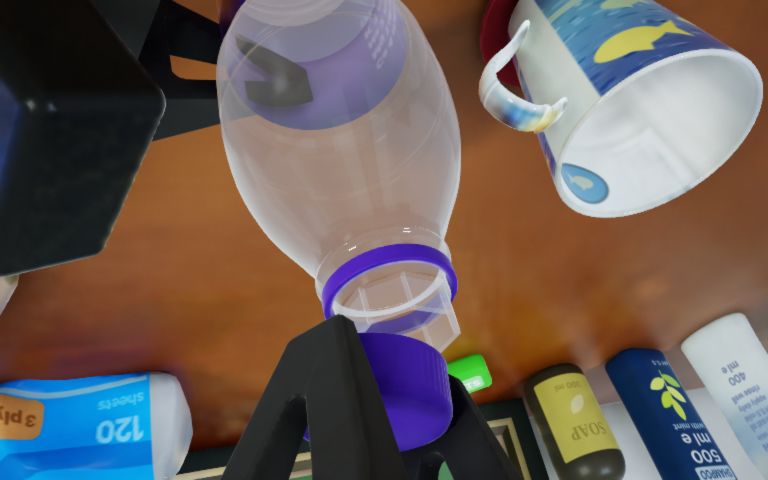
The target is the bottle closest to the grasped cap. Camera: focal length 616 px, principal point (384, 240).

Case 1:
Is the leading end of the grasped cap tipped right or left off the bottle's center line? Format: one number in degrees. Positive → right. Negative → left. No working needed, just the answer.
12
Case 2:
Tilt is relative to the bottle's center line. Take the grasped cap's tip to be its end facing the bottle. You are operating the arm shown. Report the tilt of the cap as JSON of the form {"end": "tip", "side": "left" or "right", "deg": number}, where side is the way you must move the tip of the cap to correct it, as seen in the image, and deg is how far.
{"end": "tip", "side": "left", "deg": 12}
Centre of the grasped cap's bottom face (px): (371, 371)
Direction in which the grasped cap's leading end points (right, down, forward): [-0.02, -0.77, 0.64]
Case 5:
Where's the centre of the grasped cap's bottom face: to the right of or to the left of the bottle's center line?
Left
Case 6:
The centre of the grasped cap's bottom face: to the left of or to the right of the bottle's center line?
Left
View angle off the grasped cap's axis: 62°
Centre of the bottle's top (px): (404, 341)
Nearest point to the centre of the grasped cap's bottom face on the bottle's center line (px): (409, 361)
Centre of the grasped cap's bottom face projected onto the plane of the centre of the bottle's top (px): (366, 350)
